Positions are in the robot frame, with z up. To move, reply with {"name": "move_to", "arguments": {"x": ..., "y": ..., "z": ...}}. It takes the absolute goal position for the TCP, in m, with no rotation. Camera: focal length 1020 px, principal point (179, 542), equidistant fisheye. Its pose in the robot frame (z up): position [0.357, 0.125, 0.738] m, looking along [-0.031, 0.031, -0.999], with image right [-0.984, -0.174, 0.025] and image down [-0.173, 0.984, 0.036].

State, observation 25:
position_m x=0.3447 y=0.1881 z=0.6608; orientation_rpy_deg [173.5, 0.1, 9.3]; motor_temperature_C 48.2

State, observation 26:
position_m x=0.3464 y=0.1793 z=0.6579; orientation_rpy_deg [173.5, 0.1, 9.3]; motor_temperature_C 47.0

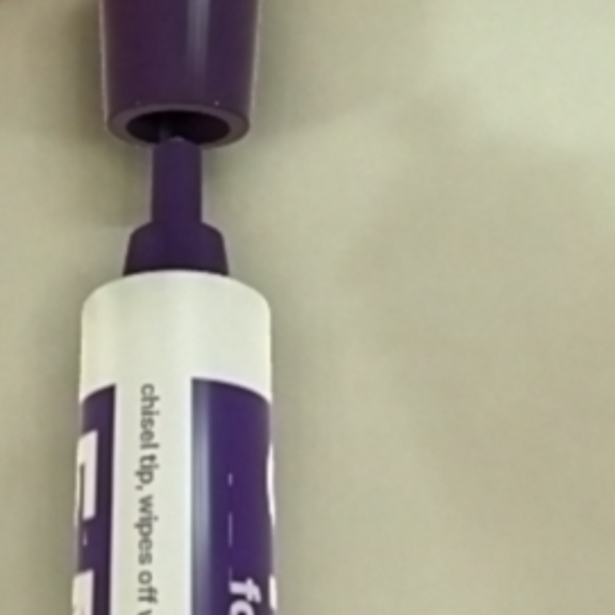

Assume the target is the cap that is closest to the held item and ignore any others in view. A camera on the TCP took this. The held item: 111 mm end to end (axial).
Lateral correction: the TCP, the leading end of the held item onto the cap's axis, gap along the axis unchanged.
{"name": "move_to", "arguments": {"x": 0.3462, "y": 0.1792, "z": 0.6502}}
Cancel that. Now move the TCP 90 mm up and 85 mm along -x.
{"name": "move_to", "arguments": {"x": 0.2614, "y": 0.1793, "z": 0.7479}}
